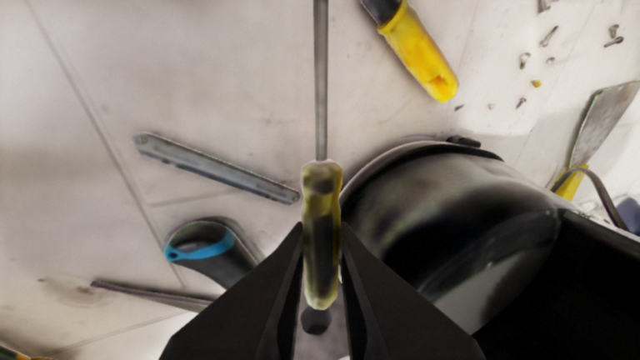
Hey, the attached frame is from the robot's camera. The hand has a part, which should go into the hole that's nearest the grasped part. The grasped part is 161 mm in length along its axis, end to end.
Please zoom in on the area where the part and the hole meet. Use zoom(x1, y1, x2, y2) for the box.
zoom(230, 180, 410, 360)
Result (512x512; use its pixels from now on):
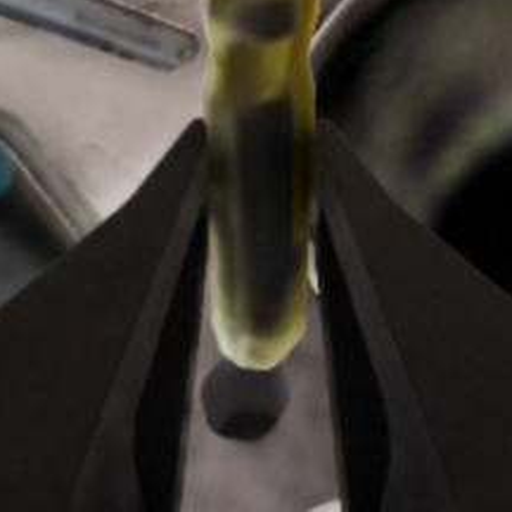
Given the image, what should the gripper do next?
Tilt the part's tail end 8.0° nearer to the camera, pivoting on its leading end. Move the part 3.6 mm to the left and 10.6 mm further from the camera. Then slide it straight in.
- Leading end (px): (258, 344)
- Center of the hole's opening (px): (245, 392)
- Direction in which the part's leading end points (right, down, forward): [0.00, 0.92, 0.38]
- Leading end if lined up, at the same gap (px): (240, 299)
